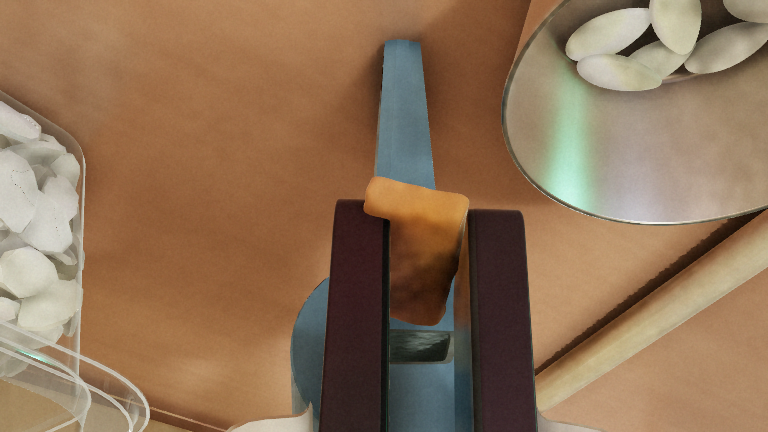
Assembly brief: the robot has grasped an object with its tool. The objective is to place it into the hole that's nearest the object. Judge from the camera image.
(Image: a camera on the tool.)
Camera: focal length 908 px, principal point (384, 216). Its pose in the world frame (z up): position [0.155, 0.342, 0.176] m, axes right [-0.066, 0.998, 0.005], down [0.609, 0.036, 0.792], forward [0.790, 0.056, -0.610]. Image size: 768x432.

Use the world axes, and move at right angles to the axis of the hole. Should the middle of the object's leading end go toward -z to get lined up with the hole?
yes
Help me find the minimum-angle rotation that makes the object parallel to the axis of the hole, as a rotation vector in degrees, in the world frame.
[0, -4, -2]
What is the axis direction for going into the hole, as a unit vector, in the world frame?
[1.00, 0.00, 0.00]
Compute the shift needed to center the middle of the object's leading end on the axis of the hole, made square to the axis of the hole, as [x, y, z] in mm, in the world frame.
[0.0, 2.1, -2.1]
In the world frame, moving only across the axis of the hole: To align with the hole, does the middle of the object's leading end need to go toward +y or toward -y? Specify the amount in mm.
2.1 mm +y
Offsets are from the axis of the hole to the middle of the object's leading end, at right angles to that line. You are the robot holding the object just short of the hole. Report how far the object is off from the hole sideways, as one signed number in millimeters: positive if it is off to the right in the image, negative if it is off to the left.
-1.8 mm
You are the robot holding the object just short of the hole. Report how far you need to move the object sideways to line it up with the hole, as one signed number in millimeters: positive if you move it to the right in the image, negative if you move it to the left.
+1.8 mm
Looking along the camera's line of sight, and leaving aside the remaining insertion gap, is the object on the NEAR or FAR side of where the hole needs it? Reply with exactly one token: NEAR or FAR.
NEAR
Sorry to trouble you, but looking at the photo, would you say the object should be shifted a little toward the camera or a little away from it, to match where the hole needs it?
away
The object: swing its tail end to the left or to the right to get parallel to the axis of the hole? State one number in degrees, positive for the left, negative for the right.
-1.1
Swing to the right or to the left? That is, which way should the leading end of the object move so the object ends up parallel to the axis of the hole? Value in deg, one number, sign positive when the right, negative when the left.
-1.1
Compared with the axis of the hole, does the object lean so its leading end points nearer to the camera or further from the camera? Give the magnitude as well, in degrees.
4.4 deg further
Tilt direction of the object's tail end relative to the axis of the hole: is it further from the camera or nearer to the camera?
nearer
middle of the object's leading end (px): (403, 313)
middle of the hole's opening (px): (409, 347)
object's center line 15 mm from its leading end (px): (409, 260)
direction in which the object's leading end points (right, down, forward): [-0.04, 0.55, 0.83]
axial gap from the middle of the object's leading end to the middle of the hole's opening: 13.4 mm
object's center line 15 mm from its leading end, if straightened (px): (412, 253)
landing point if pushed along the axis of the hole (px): (396, 358)
